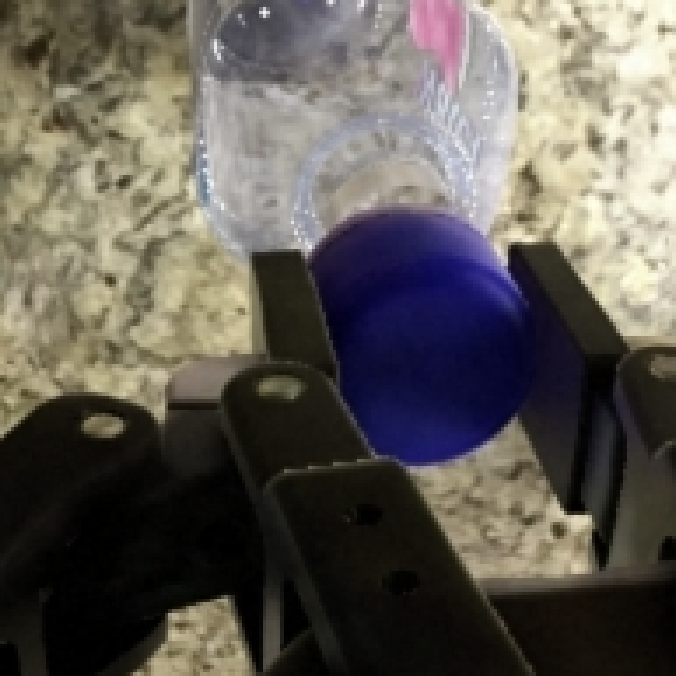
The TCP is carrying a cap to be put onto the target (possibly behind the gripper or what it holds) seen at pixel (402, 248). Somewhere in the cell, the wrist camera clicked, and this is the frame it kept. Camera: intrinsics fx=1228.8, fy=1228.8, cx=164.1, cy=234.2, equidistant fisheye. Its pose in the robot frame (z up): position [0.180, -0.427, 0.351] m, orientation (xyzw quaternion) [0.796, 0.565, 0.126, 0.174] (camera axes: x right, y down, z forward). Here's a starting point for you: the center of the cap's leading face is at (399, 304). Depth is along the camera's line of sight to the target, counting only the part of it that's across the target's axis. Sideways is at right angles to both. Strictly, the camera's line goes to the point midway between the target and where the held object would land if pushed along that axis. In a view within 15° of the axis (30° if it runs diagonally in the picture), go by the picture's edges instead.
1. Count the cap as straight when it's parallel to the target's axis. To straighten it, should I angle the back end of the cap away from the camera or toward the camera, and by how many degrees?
Away from the camera, 4 degrees
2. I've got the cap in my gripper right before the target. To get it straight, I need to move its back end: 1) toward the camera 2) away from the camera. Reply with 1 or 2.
2
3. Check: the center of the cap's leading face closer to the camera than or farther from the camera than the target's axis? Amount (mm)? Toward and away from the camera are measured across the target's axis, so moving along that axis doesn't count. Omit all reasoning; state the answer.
Closer, 4.2 mm
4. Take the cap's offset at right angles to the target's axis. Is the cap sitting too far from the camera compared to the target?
No
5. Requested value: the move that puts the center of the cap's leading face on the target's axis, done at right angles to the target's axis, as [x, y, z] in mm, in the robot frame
[3.9, 3.8, 0.0]
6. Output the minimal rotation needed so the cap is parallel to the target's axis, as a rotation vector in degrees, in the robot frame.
[1, 4, 0]
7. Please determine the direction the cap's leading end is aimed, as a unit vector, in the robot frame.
[0.08, -0.02, -1.00]
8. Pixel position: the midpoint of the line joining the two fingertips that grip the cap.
(400, 311)
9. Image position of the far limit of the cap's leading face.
(434, 392)
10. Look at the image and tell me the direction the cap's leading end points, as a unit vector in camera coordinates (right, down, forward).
[0.00, -0.35, 0.94]
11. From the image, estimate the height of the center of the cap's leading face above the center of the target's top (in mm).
23.5 mm
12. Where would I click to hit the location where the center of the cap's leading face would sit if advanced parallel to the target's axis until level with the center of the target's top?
(373, 234)
